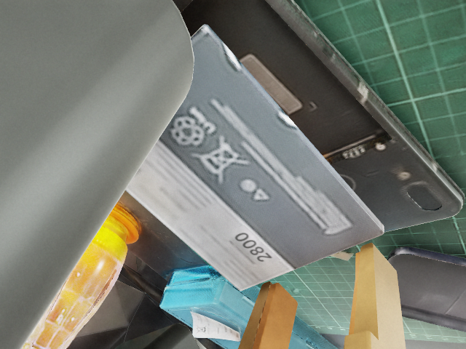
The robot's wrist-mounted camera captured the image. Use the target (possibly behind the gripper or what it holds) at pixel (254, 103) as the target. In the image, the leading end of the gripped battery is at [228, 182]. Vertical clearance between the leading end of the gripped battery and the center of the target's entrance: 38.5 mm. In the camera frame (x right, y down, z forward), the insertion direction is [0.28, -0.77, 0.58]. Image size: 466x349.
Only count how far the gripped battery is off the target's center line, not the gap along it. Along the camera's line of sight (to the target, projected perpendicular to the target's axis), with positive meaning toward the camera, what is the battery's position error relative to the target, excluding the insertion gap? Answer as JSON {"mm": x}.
{"mm": 3.0}
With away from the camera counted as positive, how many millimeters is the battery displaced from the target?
-3.0 mm
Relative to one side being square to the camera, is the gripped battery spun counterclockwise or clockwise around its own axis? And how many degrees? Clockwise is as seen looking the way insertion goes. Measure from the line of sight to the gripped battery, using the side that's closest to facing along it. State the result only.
Clockwise, 30°
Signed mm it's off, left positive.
-1.0 mm
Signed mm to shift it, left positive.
1.0 mm
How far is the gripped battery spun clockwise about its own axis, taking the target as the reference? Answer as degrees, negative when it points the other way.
1
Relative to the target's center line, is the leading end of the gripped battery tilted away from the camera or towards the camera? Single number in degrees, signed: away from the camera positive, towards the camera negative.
14
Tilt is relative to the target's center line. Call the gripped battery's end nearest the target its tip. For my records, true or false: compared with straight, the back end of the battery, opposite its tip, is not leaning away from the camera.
True
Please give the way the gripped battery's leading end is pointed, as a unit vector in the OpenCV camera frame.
[0.24, -0.60, 0.76]
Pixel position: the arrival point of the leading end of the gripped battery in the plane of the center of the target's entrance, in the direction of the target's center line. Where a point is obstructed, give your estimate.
[259, 98]
